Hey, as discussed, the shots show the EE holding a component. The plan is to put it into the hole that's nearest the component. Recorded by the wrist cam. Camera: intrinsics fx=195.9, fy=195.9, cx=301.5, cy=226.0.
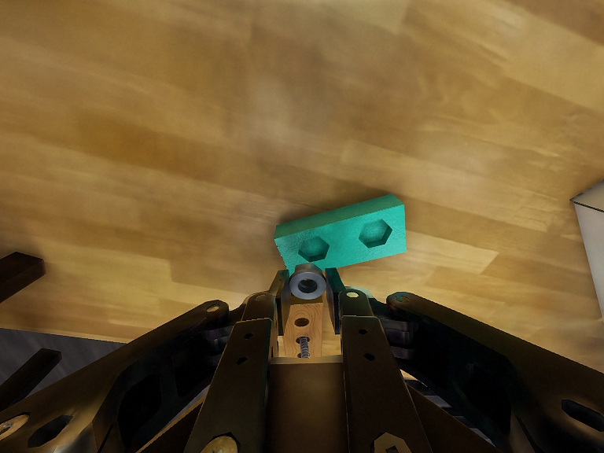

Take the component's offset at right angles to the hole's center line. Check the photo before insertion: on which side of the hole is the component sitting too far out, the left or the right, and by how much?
The left, 5.8 mm
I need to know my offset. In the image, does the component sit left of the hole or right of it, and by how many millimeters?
Left of it, 5.8 mm
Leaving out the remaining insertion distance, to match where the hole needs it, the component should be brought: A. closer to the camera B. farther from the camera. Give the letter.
A
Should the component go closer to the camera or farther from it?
Closer
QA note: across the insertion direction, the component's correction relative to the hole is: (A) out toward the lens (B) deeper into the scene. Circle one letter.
A
